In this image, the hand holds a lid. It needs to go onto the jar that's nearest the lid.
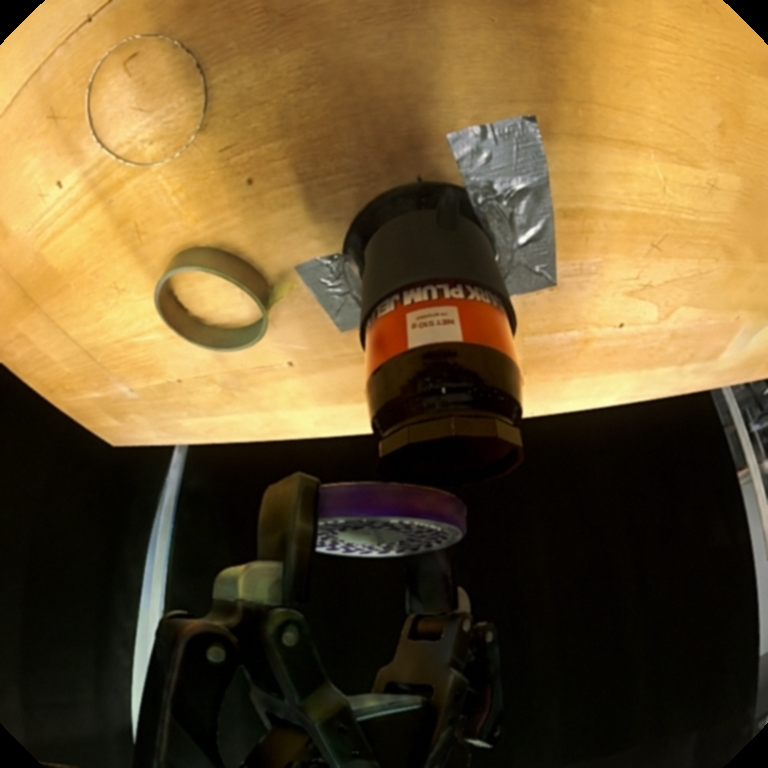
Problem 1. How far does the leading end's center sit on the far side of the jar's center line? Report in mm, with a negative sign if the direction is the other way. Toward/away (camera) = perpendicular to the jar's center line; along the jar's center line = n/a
-8.9

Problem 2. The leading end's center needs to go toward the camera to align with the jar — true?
no

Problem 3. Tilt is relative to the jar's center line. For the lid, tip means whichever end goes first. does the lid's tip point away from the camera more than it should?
yes

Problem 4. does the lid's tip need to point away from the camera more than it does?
no

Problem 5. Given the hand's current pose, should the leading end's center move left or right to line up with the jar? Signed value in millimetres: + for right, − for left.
30.3

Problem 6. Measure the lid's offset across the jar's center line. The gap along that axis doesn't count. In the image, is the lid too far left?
Yes

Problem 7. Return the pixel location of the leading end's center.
[372, 516]

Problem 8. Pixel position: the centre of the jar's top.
[451, 467]

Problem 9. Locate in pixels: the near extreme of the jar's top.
[458, 435]

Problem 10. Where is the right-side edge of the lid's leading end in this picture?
[465, 511]

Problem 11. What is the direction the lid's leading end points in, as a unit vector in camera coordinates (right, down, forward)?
[-0.01, -0.79, 0.62]

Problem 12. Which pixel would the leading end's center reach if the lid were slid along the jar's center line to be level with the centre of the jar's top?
[373, 462]
